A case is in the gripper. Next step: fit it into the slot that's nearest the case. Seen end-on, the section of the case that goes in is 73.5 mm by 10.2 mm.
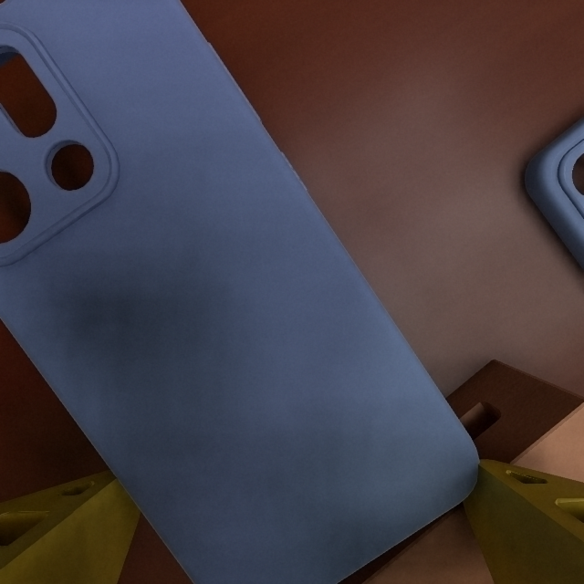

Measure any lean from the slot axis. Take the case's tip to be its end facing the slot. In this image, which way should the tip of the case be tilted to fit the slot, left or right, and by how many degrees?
Right, 6 degrees
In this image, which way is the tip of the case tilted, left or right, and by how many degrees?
Left, 6 degrees
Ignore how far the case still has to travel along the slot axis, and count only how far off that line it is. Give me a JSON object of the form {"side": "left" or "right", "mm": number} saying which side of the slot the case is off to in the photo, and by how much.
{"side": "left", "mm": 21}
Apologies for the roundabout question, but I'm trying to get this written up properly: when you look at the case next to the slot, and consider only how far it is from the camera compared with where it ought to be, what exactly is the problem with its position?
It's too close to the camera
